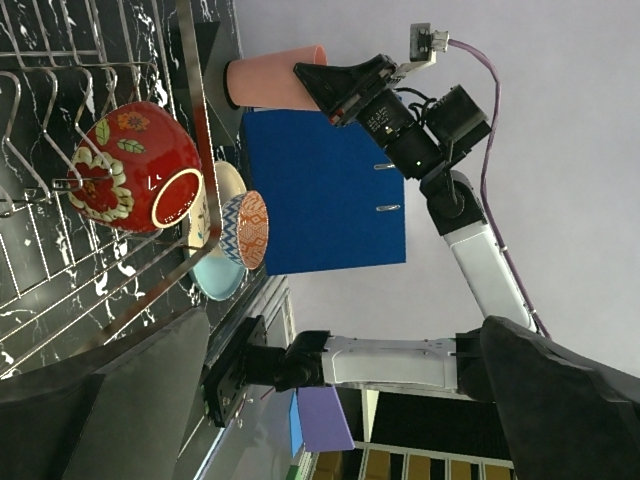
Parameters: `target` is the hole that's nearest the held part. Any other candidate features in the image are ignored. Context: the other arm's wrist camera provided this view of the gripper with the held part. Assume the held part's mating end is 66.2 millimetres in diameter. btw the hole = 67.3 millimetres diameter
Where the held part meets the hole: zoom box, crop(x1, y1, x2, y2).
crop(210, 30, 320, 140)
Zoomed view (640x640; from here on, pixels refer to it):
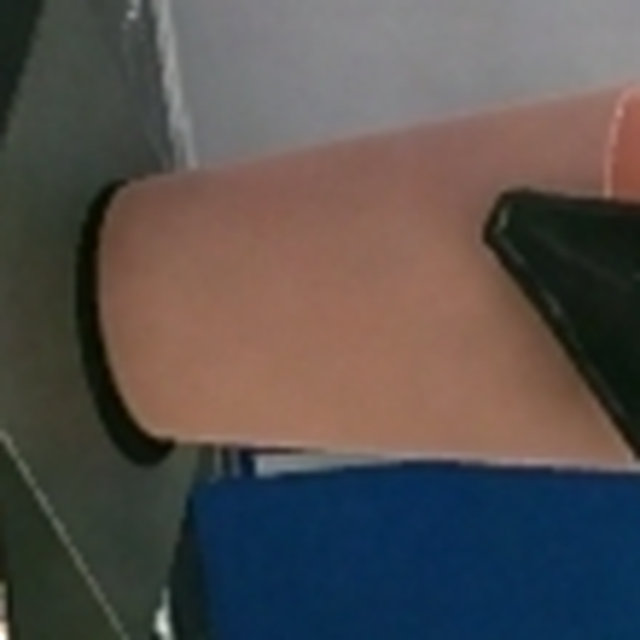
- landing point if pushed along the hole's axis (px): (144, 311)
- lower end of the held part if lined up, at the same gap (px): (138, 326)
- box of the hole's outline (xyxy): [75, 181, 190, 467]
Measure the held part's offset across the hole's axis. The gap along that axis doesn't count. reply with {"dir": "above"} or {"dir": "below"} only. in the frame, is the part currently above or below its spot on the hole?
{"dir": "above"}
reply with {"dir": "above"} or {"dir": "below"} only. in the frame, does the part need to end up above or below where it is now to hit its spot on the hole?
{"dir": "below"}
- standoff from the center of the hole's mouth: 1 mm
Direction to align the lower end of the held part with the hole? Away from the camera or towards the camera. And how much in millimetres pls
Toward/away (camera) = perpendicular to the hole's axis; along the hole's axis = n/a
Unclear from this view: probably between 15 mm towards and 0 mm. A closer look or another angle would help.
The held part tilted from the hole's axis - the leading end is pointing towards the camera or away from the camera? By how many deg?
towards, 0.3 deg
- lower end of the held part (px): (146, 311)
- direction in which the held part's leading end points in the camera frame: [-0.97, -0.03, 0.24]
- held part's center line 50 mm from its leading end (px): (337, 300)
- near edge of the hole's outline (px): (77, 330)
